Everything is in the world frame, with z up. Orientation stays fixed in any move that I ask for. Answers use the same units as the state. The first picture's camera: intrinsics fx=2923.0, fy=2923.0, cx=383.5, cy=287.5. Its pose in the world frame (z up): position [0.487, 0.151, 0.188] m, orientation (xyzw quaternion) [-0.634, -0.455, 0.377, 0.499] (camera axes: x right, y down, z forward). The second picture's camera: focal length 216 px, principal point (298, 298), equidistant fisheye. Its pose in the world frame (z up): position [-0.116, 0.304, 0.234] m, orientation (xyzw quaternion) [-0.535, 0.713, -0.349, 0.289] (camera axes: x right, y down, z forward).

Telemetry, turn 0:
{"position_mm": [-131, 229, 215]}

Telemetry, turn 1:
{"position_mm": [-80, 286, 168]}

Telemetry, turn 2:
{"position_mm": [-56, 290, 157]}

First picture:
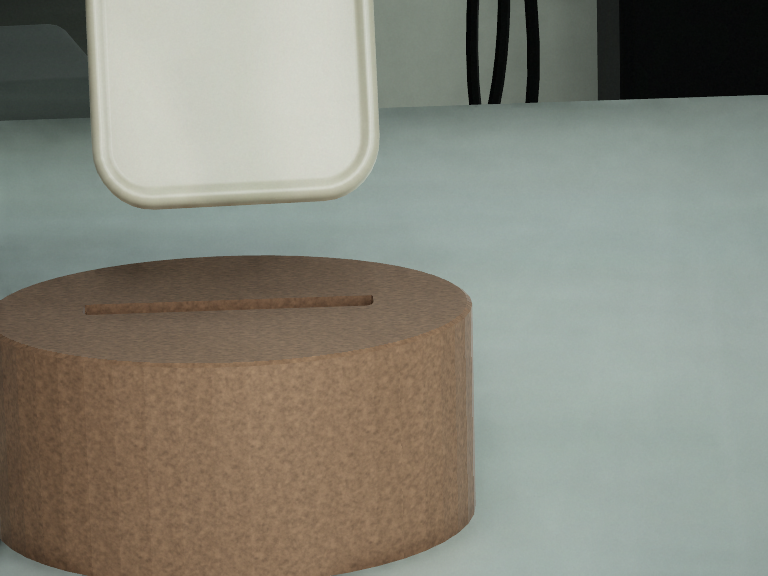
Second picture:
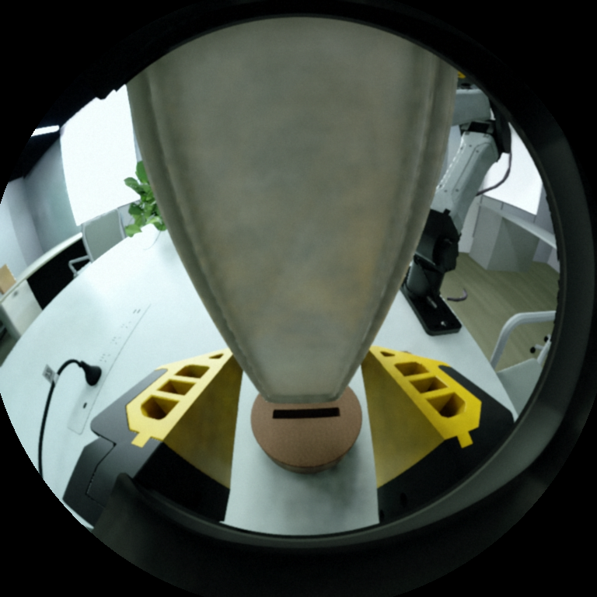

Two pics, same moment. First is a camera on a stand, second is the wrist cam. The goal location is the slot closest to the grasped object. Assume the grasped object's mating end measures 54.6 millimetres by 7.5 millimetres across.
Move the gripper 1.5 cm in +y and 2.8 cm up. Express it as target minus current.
[0, 15, 28]
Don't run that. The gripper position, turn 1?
[-80, 286, 168]
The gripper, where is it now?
[-56, 290, 157]
